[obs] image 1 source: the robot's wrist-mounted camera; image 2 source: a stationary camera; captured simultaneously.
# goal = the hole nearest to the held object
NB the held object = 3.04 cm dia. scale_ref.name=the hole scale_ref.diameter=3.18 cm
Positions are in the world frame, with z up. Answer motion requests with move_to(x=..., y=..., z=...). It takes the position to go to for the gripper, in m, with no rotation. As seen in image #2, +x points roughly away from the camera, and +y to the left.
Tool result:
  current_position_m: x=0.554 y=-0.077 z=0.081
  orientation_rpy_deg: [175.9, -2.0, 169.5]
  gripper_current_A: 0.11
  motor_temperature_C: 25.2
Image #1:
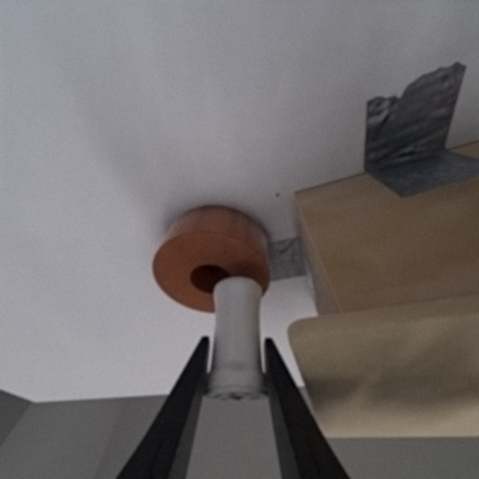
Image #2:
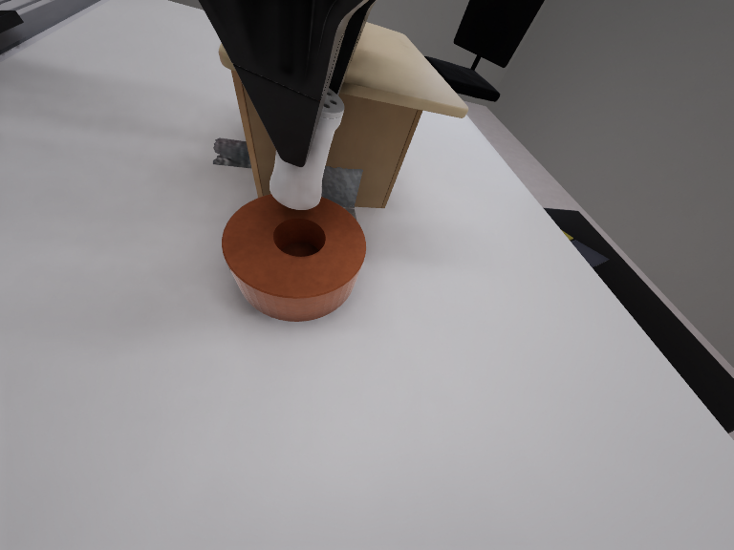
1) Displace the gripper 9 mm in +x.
move_to(x=0.563, y=-0.077, z=0.081)
